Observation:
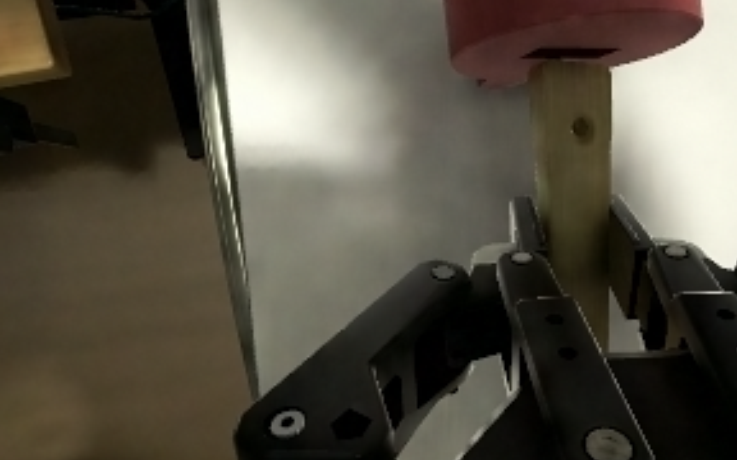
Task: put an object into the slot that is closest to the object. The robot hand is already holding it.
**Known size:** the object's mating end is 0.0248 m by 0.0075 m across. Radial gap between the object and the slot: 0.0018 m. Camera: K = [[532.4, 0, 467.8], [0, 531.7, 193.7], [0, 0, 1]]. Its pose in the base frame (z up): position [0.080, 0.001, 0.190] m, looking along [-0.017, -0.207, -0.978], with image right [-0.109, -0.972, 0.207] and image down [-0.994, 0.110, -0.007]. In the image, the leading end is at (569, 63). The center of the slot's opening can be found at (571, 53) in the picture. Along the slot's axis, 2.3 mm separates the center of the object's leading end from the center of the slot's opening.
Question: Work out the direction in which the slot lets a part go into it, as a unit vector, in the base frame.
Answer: [1.00, 0.00, 0.00]

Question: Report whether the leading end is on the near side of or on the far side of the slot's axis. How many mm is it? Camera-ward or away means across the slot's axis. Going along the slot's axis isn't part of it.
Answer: Can't tell exactly from this view: somewhere between 6.0 mm to the near side and 8.0 mm to the far side. A closer look or another angle would help.

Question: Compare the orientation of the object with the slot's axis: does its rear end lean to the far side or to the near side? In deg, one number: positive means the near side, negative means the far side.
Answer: 3

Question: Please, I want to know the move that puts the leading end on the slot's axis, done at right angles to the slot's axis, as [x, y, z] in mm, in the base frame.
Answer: [0.0, 0.6, 3.2]

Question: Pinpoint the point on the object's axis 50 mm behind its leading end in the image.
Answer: (577, 235)

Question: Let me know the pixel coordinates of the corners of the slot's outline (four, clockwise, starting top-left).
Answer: (518, 58), (539, 47), (623, 47), (599, 58)

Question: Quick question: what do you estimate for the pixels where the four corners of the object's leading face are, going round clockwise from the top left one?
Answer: (528, 64), (542, 56), (610, 63), (593, 70)

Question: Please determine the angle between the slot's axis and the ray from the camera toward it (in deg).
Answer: 78 degrees

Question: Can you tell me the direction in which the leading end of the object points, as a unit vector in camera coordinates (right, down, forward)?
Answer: [-0.04, -1.00, 0.03]

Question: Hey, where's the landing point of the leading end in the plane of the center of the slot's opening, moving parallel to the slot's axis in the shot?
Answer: (569, 55)
